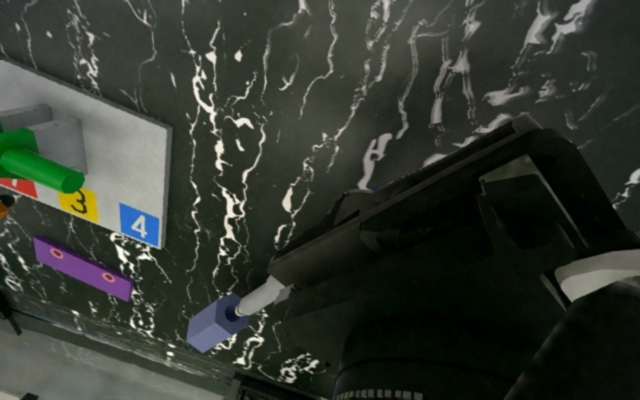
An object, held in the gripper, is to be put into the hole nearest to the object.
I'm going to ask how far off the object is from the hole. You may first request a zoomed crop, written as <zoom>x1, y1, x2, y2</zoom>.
<zoom>220, 260, 320, 360</zoom>
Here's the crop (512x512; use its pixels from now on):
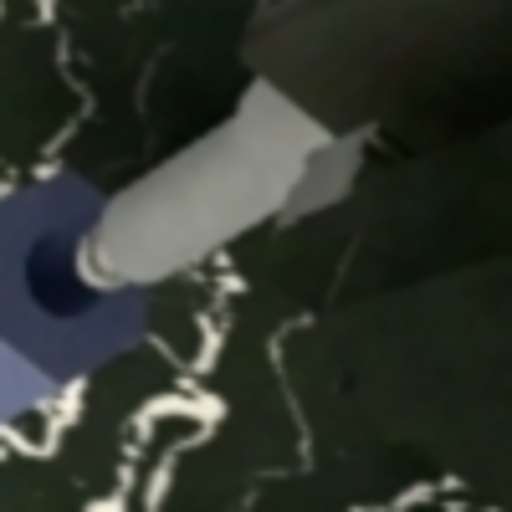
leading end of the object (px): (96, 263)
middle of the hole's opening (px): (66, 272)
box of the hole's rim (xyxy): [25, 227, 105, 318]
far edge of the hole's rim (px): (99, 251)
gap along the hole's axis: 17.9 mm
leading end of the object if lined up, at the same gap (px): (120, 237)
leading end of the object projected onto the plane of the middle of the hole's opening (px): (42, 298)
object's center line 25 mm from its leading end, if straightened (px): (179, 211)
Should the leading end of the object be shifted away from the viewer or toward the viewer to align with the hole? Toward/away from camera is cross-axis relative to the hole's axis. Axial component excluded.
away
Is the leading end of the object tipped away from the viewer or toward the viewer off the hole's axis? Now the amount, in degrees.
1° away
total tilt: 1°
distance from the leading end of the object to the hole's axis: 6.9 mm
